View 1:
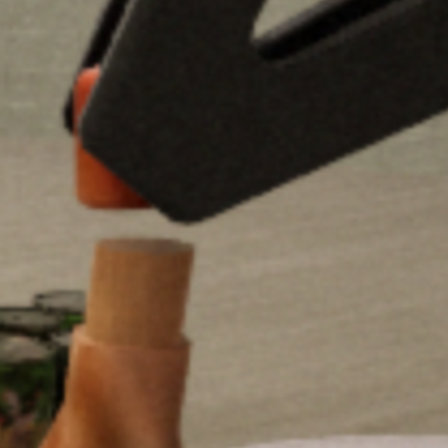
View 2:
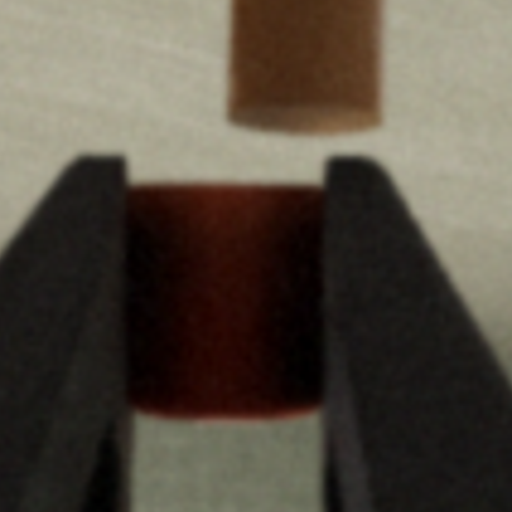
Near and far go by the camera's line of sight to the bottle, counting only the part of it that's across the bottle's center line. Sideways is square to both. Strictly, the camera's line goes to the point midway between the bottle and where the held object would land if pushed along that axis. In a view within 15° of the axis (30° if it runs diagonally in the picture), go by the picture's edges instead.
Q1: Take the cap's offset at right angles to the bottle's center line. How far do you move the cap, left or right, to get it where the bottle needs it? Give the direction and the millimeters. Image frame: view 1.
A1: 0.8 mm right
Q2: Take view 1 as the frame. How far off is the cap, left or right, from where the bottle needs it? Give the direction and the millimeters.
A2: 0.8 mm left
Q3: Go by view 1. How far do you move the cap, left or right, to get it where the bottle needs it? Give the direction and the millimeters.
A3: 0.8 mm right
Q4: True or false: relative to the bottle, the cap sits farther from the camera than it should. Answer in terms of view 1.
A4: True
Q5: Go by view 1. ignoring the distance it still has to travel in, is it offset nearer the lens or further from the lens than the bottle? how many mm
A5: further from the lens, 4.5 mm
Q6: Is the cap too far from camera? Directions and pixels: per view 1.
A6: Yes
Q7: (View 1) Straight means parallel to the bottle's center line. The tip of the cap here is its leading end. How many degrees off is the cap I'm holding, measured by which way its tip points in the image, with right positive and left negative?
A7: 8°
